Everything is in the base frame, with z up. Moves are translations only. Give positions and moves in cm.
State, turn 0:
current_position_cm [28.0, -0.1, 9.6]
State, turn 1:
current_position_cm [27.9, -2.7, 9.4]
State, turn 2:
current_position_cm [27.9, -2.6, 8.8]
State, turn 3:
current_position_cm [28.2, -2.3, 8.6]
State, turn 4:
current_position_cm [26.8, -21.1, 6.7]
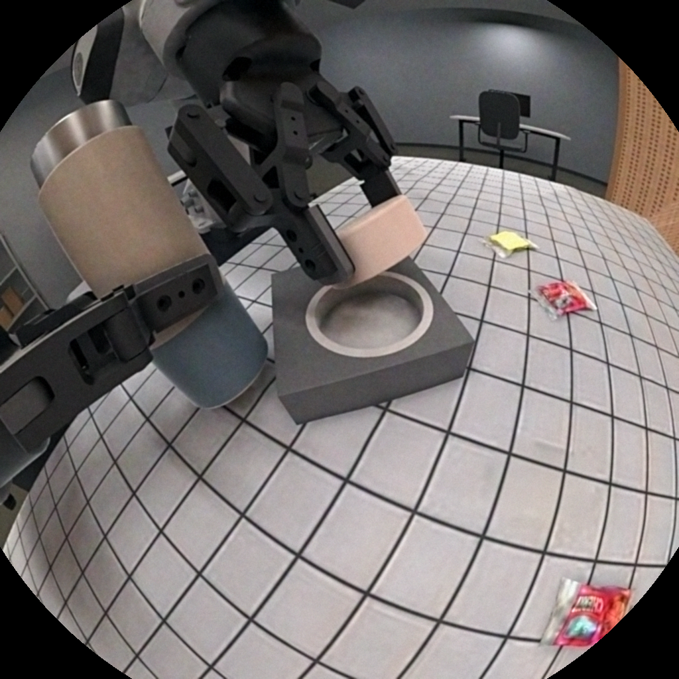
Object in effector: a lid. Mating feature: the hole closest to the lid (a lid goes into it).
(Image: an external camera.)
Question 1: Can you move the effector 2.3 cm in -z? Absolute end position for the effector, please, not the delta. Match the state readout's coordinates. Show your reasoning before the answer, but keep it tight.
Now at [26.8, -21.1, 6.7]
Move by [0.0, 0.0, -2.3]
x: 26.8 + 0.0 = 26.8
y: -21.1 + 0.0 = -21.1
z: 6.7 - 2.3 = 4.4
Answer: [26.8, -21.1, 4.4]
